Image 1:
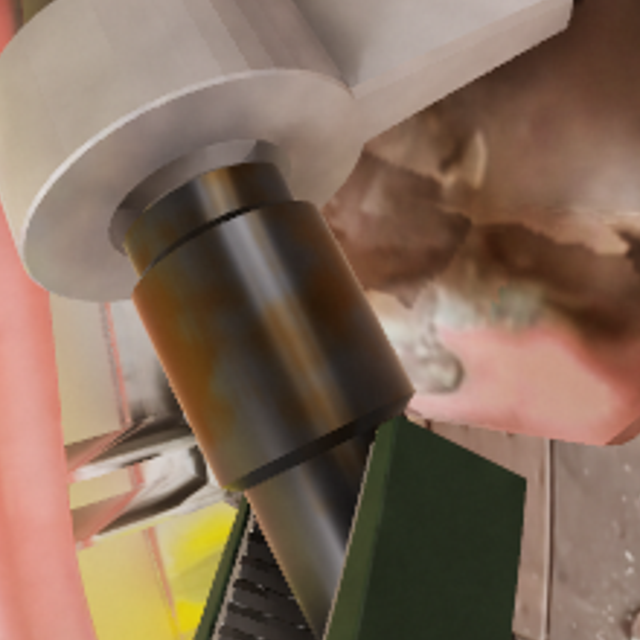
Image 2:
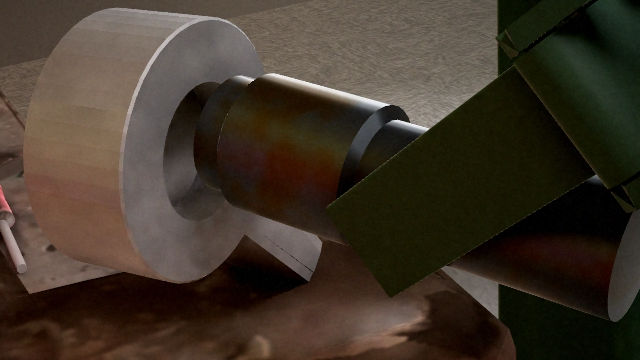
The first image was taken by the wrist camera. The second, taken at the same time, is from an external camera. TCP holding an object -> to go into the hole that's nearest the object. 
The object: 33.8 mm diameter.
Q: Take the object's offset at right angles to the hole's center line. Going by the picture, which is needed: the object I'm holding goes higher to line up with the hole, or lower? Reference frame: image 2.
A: lower
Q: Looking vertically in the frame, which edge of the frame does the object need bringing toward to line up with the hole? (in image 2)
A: The bottom edge
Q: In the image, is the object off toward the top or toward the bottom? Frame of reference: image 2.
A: Top
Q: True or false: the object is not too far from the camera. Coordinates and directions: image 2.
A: False
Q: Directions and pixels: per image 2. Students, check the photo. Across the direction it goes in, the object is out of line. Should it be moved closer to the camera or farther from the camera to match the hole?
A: Closer
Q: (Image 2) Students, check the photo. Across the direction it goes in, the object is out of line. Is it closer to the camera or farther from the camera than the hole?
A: Farther
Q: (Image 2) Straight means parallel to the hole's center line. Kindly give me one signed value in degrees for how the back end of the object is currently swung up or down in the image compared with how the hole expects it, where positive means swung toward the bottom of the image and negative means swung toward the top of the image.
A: +7°
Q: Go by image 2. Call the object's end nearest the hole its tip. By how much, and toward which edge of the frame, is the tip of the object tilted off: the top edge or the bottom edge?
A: 7° toward the top edge
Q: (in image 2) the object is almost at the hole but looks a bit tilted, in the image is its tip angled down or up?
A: its tip is angled up.
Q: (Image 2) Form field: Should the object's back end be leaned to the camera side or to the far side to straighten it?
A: The back end should be leaned 3° to the far side.
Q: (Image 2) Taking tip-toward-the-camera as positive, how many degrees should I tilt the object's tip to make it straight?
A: 3 degrees
